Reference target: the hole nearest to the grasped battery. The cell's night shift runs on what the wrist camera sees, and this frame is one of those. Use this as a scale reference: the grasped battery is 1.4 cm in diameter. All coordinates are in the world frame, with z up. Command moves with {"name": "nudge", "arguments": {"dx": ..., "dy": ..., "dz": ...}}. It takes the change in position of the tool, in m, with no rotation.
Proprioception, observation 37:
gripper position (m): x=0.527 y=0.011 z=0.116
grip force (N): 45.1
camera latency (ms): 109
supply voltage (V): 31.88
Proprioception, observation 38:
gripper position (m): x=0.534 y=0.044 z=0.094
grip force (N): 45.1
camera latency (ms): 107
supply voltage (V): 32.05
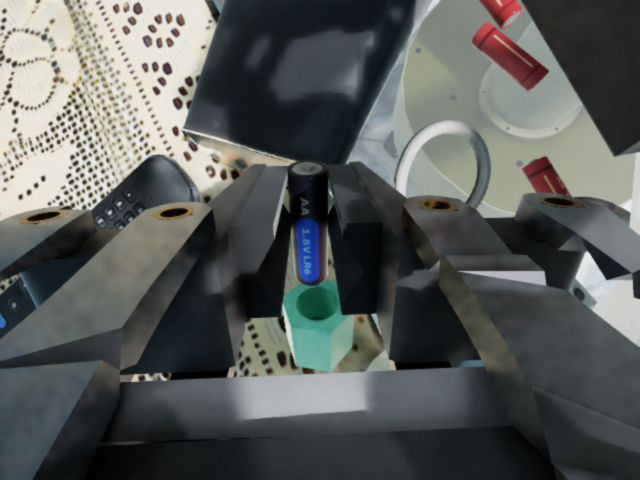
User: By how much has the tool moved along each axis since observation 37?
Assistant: x=0.007 y=0.033 z=-0.022

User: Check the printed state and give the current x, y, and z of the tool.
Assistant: x=0.534 y=0.044 z=0.094

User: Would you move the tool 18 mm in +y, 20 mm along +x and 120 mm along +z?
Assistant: {"name": "nudge", "arguments": {"dx": 0.020, "dy": 0.018, "dz": 0.120}}
